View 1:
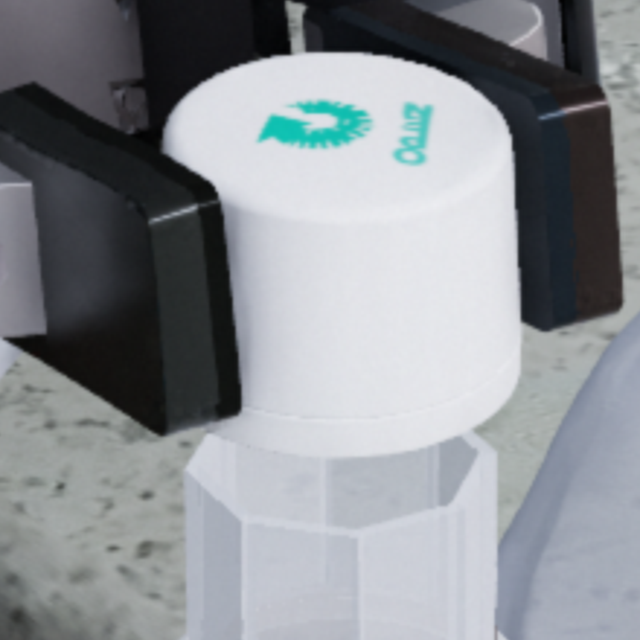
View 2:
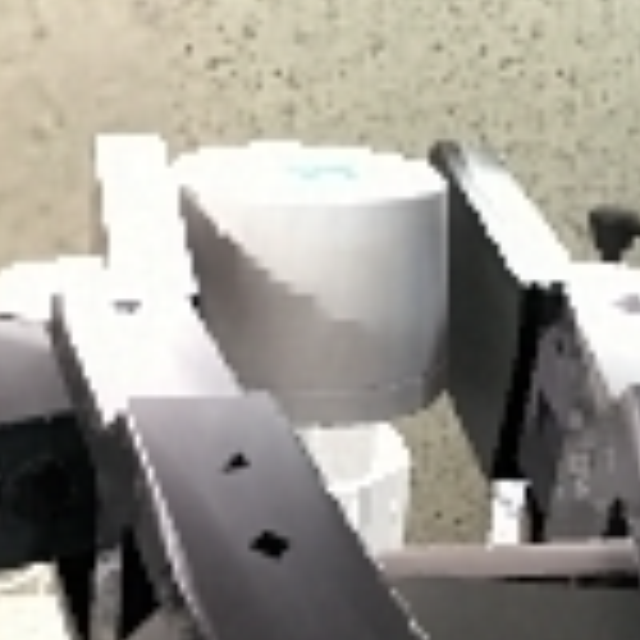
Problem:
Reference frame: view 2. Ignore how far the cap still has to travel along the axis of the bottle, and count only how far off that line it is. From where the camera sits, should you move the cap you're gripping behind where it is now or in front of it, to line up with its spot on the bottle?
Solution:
Behind
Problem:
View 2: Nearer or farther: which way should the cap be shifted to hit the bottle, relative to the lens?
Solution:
Farther
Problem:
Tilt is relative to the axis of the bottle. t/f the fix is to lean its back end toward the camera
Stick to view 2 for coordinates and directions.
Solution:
true
